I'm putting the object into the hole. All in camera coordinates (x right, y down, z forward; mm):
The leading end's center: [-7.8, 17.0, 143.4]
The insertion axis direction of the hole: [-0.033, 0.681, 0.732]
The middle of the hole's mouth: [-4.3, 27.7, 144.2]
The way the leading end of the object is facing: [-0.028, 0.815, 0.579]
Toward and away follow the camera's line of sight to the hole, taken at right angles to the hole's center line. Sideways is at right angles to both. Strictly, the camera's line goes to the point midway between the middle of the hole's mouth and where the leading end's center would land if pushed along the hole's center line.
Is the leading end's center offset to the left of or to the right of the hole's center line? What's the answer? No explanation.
left

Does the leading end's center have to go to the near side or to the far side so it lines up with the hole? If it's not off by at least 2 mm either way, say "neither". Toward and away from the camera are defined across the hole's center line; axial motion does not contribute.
near side

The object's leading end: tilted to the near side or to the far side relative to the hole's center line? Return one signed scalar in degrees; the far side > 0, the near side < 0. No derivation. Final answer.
-12
